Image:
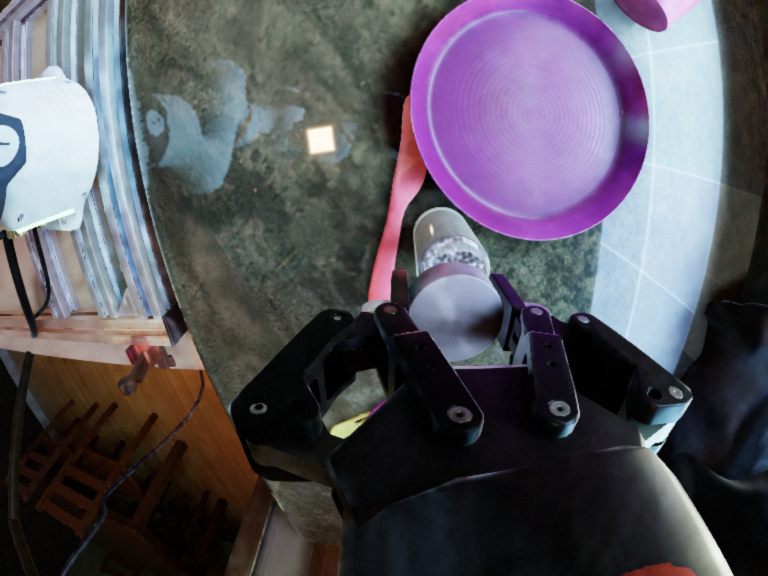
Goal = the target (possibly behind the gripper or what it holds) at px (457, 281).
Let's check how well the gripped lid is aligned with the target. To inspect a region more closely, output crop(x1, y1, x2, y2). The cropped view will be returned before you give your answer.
crop(370, 220, 540, 390)
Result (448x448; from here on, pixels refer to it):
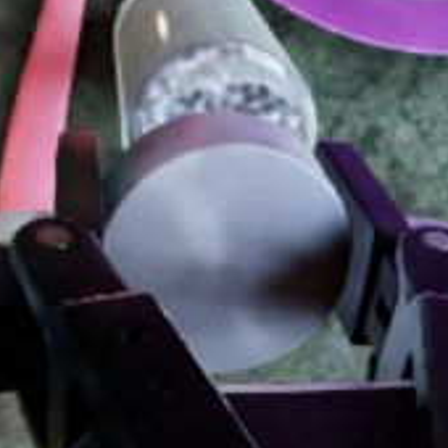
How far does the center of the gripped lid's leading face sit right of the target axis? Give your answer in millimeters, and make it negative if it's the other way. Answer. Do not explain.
-6.4
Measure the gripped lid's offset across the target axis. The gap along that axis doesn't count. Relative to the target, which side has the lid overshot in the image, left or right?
Left
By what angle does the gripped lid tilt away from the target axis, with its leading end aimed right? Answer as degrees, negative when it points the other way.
-2.0
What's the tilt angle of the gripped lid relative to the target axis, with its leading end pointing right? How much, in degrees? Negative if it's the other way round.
-2.0
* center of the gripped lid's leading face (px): (212, 225)
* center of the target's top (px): (229, 160)
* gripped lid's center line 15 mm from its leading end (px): (226, 268)
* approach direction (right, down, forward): [0.05, -0.43, 0.90]
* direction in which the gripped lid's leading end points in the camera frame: [0.02, -0.41, 0.91]
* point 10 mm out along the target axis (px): (236, 182)
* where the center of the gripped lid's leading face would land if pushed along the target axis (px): (196, 163)
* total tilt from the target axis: 2.1 degrees
